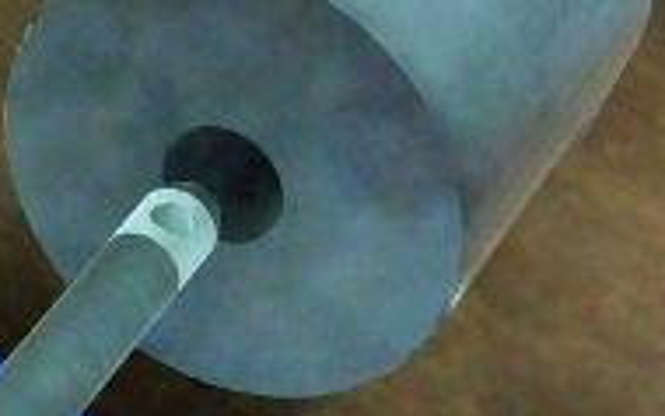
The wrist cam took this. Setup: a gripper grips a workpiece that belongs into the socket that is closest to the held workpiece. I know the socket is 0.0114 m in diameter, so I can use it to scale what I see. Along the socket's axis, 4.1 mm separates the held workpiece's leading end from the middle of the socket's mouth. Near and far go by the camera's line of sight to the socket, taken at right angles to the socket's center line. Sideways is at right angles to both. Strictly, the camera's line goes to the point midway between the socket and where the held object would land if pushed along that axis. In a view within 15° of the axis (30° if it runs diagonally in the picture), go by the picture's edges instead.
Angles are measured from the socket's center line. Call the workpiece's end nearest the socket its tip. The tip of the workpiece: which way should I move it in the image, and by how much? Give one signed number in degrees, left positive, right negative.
-2°
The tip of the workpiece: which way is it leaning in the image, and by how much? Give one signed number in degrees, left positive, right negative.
2°
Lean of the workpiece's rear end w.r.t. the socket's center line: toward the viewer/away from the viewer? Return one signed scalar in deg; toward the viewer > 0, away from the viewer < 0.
-1
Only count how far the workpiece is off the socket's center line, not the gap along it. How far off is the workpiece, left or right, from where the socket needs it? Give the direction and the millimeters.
1 mm left
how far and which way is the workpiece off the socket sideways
1 mm left
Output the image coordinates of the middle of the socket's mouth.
[222, 185]
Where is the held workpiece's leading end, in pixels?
[195, 203]
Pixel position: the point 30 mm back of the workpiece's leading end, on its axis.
[27, 407]
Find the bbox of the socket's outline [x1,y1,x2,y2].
[162, 126, 283, 243]
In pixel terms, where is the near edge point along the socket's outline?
[258, 146]
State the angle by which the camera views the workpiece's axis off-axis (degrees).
41 degrees
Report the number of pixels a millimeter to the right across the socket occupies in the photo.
11.7
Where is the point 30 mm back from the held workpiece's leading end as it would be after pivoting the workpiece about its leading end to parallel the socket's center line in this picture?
[19, 393]
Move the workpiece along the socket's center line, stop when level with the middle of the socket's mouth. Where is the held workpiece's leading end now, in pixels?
[216, 180]
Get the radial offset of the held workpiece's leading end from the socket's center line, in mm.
1 mm
